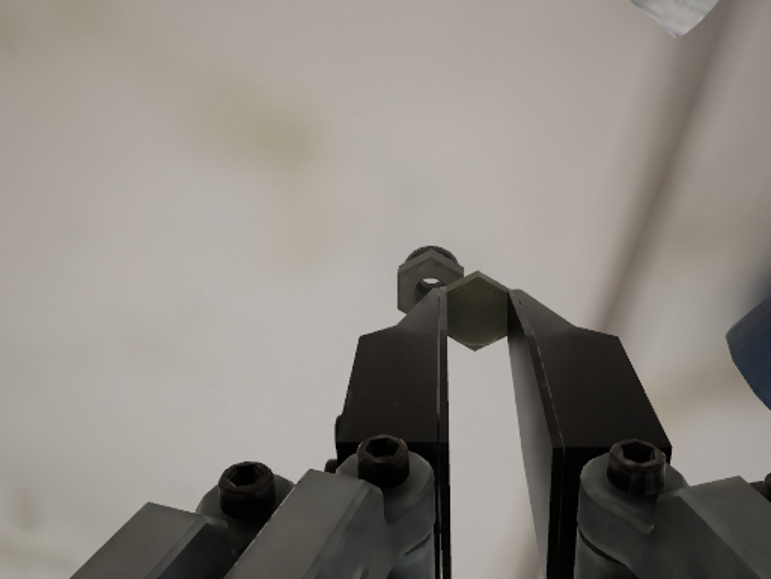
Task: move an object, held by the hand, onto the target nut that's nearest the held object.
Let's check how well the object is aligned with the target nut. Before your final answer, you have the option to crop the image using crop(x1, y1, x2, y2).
crop(360, 140, 640, 420)
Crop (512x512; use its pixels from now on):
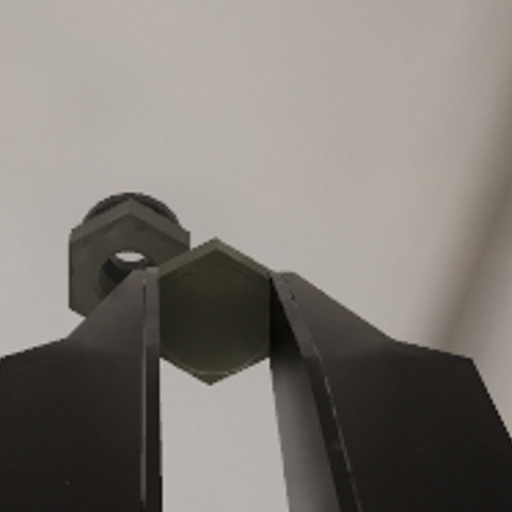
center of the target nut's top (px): (128, 280)
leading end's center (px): (211, 303)
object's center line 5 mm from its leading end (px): (213, 322)
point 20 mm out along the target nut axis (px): (122, 358)
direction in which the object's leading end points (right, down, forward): [0.07, -0.36, 0.93]
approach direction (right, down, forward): [0.09, -0.38, 0.92]
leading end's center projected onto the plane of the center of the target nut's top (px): (208, 251)
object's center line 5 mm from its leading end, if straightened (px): (212, 323)

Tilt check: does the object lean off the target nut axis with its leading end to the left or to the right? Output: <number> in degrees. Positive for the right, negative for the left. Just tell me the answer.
-1

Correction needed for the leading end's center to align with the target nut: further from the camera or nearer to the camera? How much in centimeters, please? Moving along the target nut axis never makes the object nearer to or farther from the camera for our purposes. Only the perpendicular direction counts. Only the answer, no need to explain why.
further, 0.4 cm
